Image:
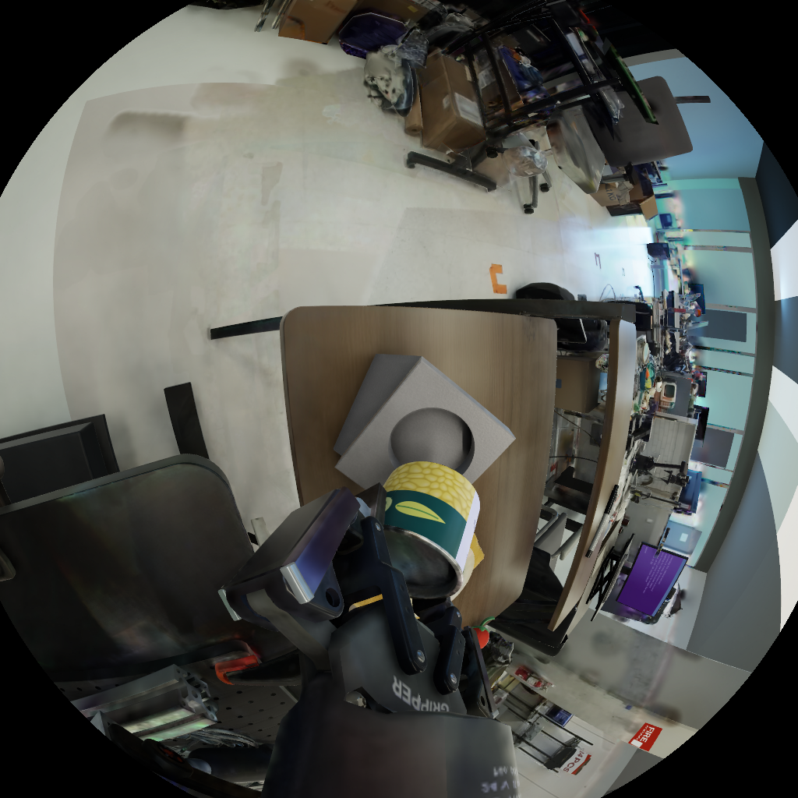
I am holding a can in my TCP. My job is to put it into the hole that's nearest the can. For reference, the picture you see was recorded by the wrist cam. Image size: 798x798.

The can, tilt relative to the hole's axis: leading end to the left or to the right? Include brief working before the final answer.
Leading end at x=431, y=499
50 mm back along its center line: x=404, y=560
If it were straight, that would be at x=431, y=552
The difference has a component of 27.4 px to the left
At about 1.92 px/mm, that's 27.4 / 1.92 = 14.3 mm
Its back end leans asin(14.3 / 50) = 17° that way, so its leading end points to the right
=> Right
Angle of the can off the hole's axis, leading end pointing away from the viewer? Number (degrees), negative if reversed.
-11
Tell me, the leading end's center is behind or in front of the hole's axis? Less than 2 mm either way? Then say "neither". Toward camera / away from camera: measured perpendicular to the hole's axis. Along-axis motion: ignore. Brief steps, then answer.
Leading end at x=431, y=499, hole at x=431, y=449
Gap along the axis ≈ 37.2 mm
Pushed straight in, it lands at x=431, y=473
Its miss has a component of 23.6 px away from the viewer
Scale that way ≈ 1.2 px/mm
Offset = 23.6 / 1.2 = 19.7 mm
=> Behind
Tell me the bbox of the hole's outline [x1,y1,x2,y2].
[388, 407, 474, 486]
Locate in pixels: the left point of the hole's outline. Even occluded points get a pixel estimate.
x=388, y=449
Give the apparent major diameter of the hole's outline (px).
87 px
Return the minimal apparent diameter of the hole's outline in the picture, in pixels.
79 px
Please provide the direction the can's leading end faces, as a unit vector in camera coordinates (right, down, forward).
[0.36, -0.42, 0.83]
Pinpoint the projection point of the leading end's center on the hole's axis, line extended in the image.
x=431, y=473
